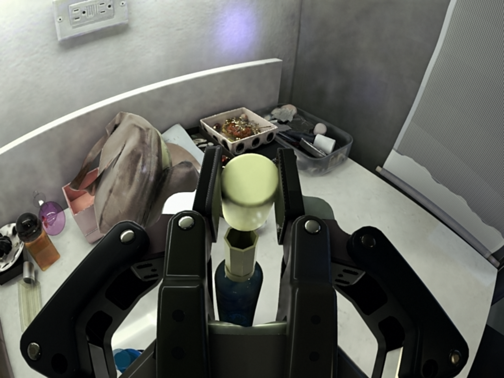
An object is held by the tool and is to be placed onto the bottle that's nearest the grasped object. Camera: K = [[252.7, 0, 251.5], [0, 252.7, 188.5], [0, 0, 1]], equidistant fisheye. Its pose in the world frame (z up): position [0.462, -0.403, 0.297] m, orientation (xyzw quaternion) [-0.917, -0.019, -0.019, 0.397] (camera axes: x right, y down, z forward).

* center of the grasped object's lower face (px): (246, 209)
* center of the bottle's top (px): (241, 237)
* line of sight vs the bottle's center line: 36°
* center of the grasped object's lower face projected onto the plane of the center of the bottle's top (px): (244, 234)
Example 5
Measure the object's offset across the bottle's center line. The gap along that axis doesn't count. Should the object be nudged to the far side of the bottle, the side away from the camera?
No
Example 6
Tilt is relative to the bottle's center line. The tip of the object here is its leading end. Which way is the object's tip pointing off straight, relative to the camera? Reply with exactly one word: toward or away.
away
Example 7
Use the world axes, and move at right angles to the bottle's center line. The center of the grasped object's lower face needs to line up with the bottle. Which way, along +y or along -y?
-y
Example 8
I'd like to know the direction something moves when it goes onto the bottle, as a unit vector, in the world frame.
[0.00, 0.00, -1.00]
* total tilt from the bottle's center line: 22°
